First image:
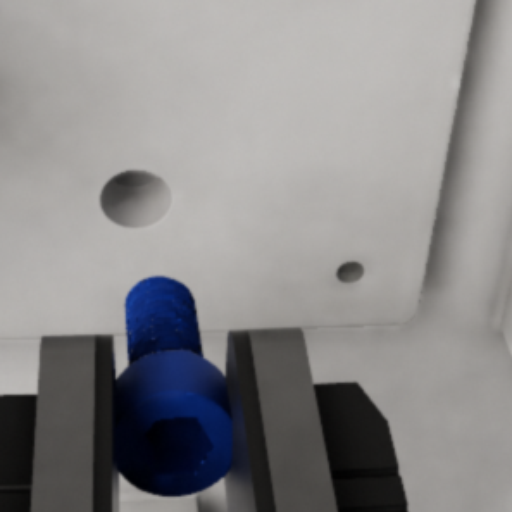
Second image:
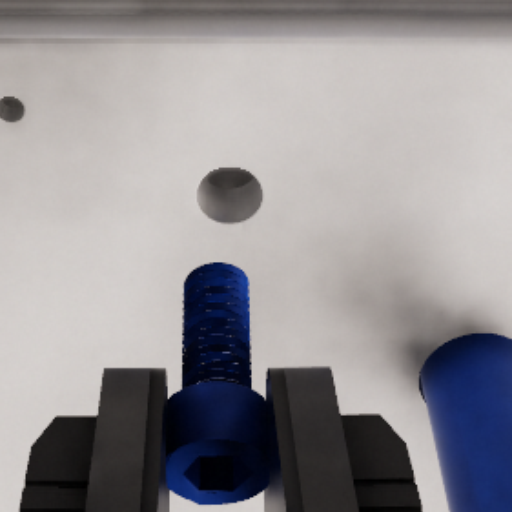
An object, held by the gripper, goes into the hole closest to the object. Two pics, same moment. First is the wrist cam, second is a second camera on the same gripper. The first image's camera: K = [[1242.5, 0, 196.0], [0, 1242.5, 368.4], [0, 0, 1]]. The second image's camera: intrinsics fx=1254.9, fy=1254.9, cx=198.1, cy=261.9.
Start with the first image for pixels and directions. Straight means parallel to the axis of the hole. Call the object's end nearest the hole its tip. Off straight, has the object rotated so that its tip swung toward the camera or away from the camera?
Away from the camera
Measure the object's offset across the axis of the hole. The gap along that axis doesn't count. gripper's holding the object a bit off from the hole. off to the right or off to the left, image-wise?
to the right
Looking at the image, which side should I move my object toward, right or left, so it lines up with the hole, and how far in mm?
Left, 1.9 mm
